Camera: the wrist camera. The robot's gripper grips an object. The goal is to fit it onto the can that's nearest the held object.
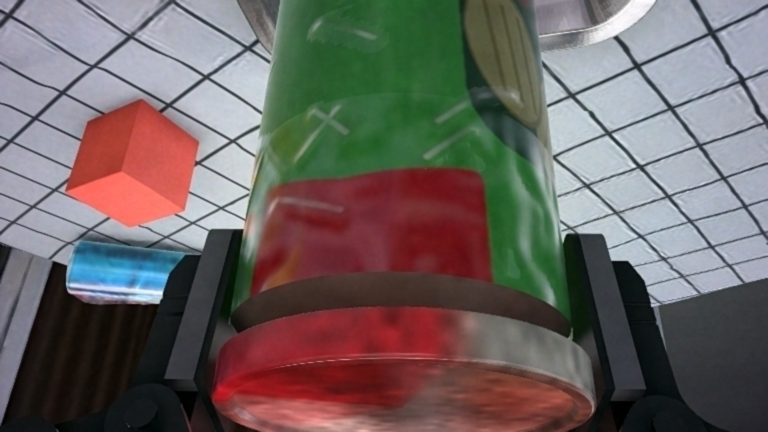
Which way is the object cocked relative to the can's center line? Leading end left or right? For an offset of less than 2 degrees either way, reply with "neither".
neither
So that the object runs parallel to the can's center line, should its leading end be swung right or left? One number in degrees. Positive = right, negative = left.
0
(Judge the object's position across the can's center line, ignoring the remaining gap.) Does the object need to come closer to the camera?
No.
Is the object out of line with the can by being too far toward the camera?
Yes
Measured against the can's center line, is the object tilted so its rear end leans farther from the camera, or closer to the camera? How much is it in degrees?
0 degrees
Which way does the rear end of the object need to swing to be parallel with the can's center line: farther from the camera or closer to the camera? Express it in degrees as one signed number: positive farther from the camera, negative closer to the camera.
0
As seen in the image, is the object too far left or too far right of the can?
Too far right
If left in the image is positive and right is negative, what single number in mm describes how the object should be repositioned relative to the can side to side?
+1 mm
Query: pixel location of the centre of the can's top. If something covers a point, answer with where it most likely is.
(399, 335)
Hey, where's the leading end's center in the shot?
(402, 374)
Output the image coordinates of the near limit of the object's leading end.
(404, 306)
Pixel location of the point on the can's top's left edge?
(232, 331)
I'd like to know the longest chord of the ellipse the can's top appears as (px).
340
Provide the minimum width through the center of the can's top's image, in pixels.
118
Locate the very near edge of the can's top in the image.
(400, 262)
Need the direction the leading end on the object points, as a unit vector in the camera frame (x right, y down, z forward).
[0.03, -0.87, 0.50]
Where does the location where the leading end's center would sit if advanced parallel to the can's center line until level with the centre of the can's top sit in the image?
(403, 329)
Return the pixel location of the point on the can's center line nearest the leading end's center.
(398, 379)
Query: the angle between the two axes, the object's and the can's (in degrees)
0
